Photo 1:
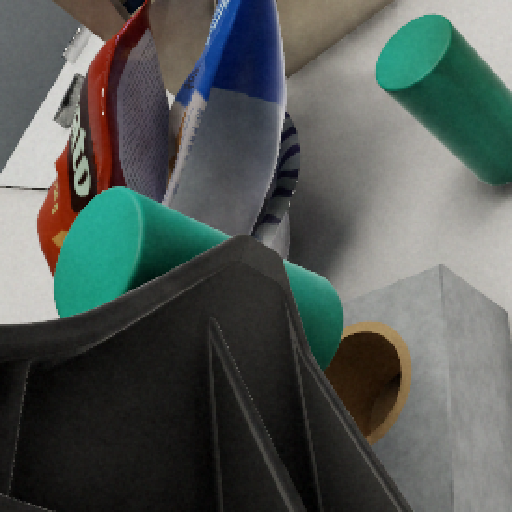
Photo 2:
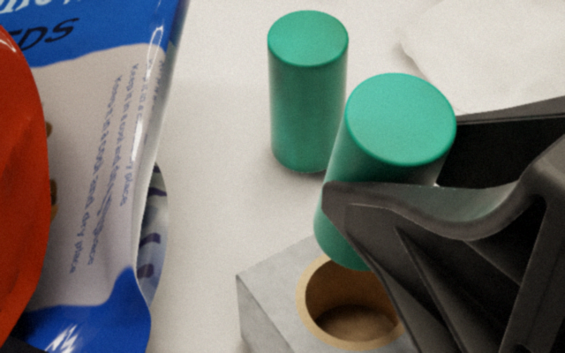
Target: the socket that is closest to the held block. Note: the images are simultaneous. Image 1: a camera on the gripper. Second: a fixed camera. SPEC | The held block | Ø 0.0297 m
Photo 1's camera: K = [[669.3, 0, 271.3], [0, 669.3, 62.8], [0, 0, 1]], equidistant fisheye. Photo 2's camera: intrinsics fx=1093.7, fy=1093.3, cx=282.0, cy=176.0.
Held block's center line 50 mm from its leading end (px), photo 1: (133, 273)
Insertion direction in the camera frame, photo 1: [0.69, 0.58, 0.43]
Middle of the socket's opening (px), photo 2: (356, 296)
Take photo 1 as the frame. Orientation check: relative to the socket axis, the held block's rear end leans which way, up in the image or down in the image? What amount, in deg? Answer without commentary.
Down, 7 degrees
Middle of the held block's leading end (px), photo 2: (360, 228)
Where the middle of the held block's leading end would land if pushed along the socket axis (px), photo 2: (357, 278)
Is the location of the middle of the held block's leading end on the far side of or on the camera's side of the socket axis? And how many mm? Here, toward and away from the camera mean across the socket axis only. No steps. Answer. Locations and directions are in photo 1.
0 mm
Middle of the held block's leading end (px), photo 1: (296, 330)
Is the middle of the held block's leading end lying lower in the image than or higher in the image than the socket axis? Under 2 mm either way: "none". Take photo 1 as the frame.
Higher
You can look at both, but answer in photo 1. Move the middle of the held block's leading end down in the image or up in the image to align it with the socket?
Down
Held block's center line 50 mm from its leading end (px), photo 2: (393, 138)
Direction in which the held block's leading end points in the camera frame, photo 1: [0.66, 0.47, 0.58]
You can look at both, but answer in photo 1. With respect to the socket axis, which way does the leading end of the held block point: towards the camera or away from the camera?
Away
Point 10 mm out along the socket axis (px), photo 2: (357, 279)
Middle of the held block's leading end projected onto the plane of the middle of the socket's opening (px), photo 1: (364, 364)
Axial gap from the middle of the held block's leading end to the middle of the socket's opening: 27 mm
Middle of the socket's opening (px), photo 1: (350, 387)
